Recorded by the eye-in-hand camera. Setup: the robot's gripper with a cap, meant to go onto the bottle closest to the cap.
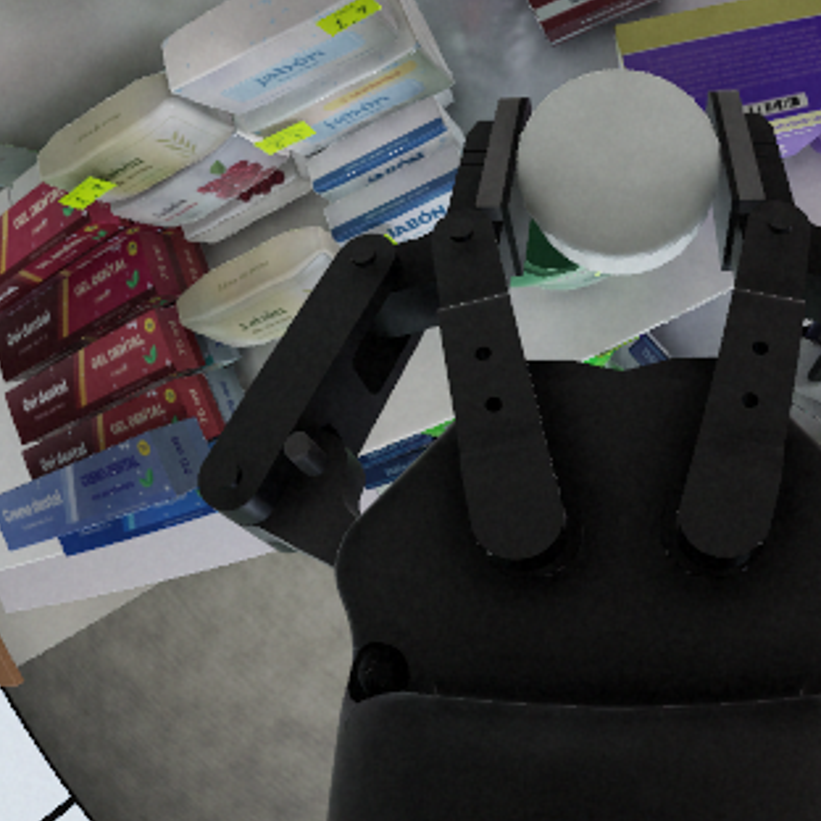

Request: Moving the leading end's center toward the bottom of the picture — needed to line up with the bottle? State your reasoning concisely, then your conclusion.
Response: Leading end at [620, 192], bottle at [545, 213]
Gap along the axis ≈ 27.7 mm
Pushed straight on, it lands at [621, 202]
Its miss has a component of 11.1 px toward the top of the picture
Scale that way ≈ 3.44 px/mm
Offset = 11.1 / 3.44 = 3.2 mm
Answer: Yes
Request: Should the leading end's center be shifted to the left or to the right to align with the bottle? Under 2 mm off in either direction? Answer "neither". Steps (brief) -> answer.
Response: Leading end at [620, 192], bottle at [545, 213]
Gap along the axis ≈ 27.7 mm
Pushed straight on, it lands at [621, 202]
Its miss has a component of 76.0 px to the right
Scale that way ≈ 3.44 px/mm
Offset = 76.0 / 3.44 = 22.1 mm
Answer: Left
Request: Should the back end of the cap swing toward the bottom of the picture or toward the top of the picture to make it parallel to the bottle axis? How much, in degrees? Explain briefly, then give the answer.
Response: Leading end at [620, 192]
30 mm back along its center line: [620, 165]
If it were straight, that would be at [619, 177]
The difference has a component of 12.6 px toward the top of the picture
At about 4.84 px/mm, that's 12.6 / 4.84 = 2.6 mm
Its back end leans asin(2.6 / 30) = 5° that way, so its leading end points toward the bottom of the picture
Answer: Down, 5°
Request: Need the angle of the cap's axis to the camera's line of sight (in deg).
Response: 11°
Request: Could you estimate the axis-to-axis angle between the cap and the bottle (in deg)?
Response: 5°
